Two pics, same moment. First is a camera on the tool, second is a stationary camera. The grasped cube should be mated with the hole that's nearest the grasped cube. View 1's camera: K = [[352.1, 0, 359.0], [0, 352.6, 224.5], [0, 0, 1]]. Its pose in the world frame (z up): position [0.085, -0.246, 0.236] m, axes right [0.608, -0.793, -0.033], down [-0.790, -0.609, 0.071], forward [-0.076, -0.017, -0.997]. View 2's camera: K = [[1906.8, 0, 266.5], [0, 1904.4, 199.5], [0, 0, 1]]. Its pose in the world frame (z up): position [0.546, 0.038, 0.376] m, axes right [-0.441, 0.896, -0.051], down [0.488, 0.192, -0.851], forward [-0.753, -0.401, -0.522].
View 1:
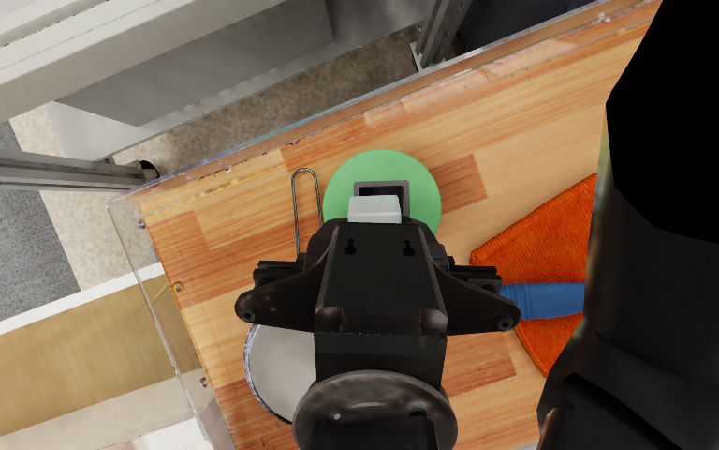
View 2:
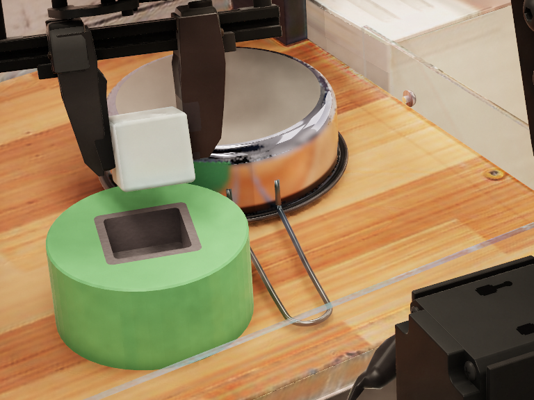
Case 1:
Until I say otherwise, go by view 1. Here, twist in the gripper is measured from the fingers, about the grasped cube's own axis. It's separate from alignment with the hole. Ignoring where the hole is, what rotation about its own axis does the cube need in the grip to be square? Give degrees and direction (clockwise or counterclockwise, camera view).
4° clockwise
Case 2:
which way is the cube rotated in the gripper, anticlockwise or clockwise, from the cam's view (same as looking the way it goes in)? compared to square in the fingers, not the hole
anticlockwise
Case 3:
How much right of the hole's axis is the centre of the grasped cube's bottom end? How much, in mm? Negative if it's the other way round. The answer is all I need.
-4.4
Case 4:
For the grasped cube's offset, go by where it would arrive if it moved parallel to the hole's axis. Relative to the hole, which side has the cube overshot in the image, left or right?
Left
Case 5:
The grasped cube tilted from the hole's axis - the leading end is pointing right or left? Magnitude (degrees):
0°
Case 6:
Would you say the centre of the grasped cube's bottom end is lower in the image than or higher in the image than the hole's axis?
Lower
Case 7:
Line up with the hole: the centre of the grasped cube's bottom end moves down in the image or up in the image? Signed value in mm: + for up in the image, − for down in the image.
3.7
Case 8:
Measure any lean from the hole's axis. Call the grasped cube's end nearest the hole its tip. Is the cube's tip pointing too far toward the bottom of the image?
No
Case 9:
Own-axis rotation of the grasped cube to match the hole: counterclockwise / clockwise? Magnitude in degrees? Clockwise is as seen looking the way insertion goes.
Clockwise, 1°
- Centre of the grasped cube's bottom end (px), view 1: (374, 216)
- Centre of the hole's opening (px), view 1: (381, 208)
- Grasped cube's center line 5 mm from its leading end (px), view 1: (374, 220)
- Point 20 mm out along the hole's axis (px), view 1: (382, 209)
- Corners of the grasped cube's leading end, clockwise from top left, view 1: (349, 195), (397, 193), (398, 236), (352, 238)
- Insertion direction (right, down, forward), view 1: [0.03, -0.07, 1.00]
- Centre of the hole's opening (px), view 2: (147, 232)
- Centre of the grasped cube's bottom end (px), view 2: (154, 182)
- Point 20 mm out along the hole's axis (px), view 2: (142, 182)
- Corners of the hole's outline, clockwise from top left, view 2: (102, 219), (178, 207), (192, 246), (114, 259)
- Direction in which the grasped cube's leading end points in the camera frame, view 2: [0.12, 0.98, 0.17]
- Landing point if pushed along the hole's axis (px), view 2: (158, 225)
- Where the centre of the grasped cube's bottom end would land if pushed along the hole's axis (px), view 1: (374, 215)
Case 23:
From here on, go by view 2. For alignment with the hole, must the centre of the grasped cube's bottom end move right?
No
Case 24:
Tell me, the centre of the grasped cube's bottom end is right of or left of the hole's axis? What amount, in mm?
Right, 4.1 mm
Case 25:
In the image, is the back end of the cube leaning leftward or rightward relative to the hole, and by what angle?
Leftward, 2°
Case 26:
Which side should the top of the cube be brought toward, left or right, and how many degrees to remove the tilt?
Right, 2°
